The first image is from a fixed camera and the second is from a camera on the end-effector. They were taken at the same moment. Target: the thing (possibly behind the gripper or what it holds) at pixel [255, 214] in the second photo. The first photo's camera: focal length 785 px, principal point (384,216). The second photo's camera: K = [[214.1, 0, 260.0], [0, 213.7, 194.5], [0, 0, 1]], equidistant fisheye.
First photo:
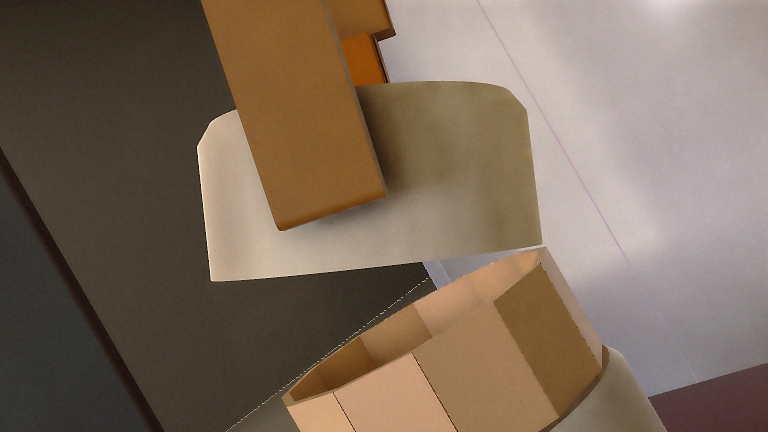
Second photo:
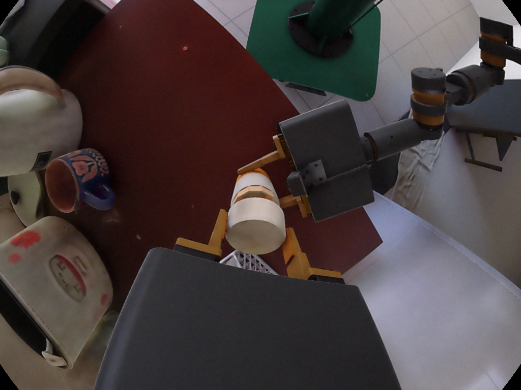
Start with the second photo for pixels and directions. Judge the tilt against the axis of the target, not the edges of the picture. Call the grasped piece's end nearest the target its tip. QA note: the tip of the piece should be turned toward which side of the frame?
Left
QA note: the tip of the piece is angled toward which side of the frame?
Right
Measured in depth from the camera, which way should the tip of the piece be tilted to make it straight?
Away from the camera
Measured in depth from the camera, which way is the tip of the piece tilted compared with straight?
Toward the camera
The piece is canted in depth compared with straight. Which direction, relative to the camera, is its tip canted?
Toward the camera
